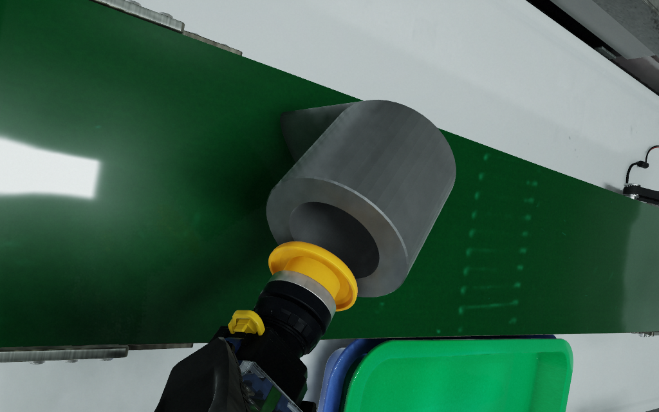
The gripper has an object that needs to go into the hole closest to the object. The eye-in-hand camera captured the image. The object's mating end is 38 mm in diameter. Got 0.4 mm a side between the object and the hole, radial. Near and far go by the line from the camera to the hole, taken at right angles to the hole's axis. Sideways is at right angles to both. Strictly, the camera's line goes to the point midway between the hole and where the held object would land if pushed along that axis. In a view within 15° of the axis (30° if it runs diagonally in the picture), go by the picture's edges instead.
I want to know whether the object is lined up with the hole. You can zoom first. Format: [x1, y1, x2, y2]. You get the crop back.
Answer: [200, 142, 470, 412]
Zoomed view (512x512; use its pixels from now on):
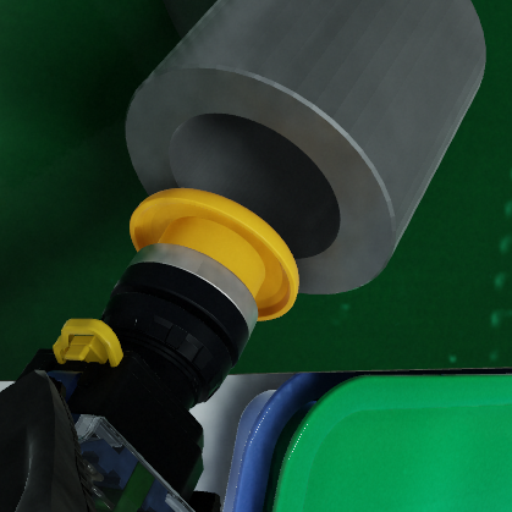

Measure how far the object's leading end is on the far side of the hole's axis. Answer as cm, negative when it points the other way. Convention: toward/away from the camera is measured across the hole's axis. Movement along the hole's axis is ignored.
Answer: +1.53

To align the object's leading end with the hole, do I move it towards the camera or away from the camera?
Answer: Towards

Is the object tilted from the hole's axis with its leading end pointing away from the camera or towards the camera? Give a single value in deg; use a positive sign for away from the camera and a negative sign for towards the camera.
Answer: 0

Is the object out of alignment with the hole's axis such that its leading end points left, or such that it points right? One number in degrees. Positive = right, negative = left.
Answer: -5

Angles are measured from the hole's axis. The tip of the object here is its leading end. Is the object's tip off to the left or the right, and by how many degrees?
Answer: The left, 5°
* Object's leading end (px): [221, 242]
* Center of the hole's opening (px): [251, 189]
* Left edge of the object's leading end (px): [149, 199]
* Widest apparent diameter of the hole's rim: 193 px
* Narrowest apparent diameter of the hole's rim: 115 px
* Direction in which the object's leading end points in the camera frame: [0.39, -0.67, 0.63]
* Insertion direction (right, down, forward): [0.47, -0.62, 0.63]
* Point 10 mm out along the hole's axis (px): [227, 223]
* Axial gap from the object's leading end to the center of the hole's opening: 0.46 cm
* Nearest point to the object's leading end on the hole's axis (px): [240, 204]
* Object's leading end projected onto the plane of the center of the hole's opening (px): [231, 227]
